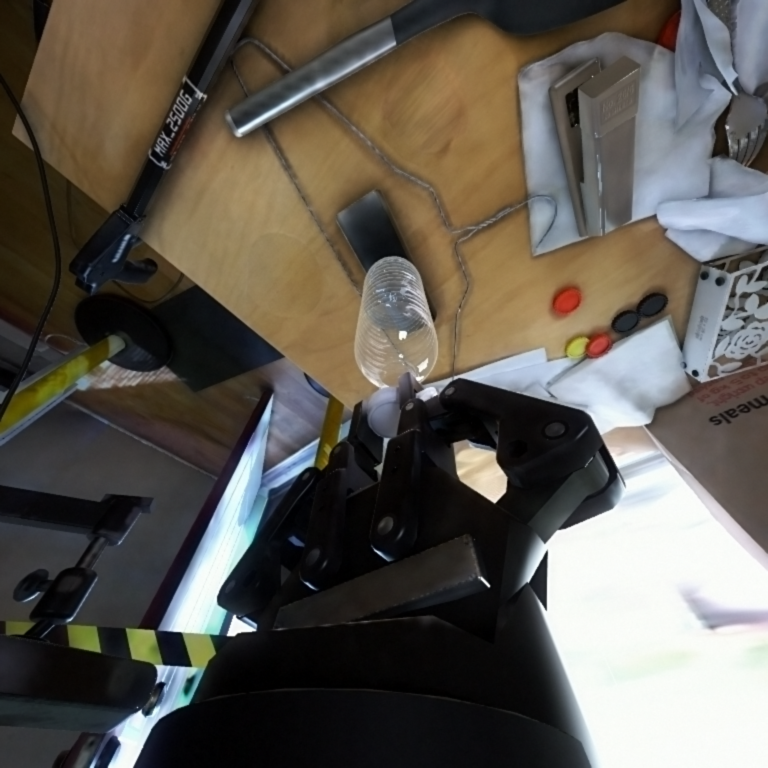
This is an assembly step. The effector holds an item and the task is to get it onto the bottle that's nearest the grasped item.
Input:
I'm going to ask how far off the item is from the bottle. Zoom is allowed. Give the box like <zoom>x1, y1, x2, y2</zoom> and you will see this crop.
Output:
<zoom>340, 310, 460, 430</zoom>
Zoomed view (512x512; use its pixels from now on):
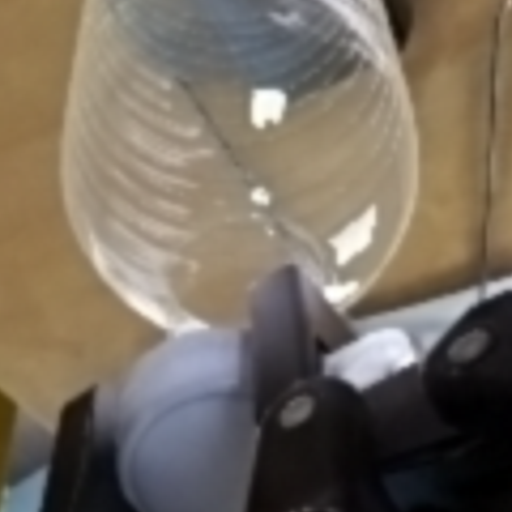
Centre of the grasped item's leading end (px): (220, 417)
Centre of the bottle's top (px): (245, 294)
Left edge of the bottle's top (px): (153, 297)
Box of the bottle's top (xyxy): [155, 218, 337, 364]
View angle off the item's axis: 35 degrees
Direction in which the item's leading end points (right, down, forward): [-0.01, -0.50, 0.86]
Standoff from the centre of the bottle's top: 28 mm
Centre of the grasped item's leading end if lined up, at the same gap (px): (251, 420)
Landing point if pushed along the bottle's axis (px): (217, 291)

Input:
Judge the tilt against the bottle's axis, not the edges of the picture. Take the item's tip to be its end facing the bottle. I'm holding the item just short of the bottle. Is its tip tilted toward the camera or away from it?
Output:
Away from the camera.

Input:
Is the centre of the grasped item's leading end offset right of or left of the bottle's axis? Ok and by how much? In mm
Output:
4 mm left

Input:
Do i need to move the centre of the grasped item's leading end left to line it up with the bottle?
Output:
No
